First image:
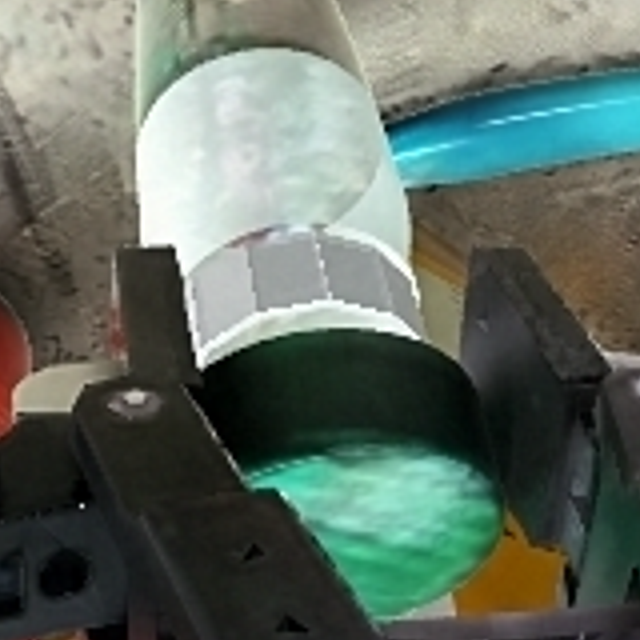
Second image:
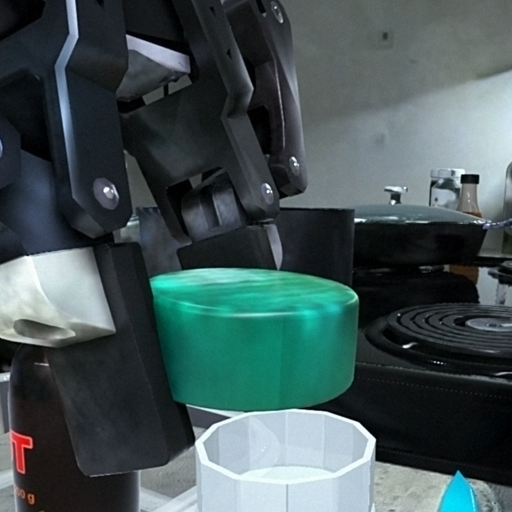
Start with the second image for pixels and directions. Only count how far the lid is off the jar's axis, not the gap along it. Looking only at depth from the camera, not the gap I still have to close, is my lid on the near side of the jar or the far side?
It's on the far side.
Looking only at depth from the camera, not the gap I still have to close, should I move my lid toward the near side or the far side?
Toward the near side.
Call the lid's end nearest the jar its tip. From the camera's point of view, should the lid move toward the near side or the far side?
Toward the near side.
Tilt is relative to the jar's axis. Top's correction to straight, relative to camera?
2° away from the camera.
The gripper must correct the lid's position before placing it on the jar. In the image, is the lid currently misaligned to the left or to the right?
To the left
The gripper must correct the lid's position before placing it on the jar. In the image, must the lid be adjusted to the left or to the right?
To the right
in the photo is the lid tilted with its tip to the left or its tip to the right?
left
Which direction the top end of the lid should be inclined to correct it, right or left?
It should be inclined to the left.
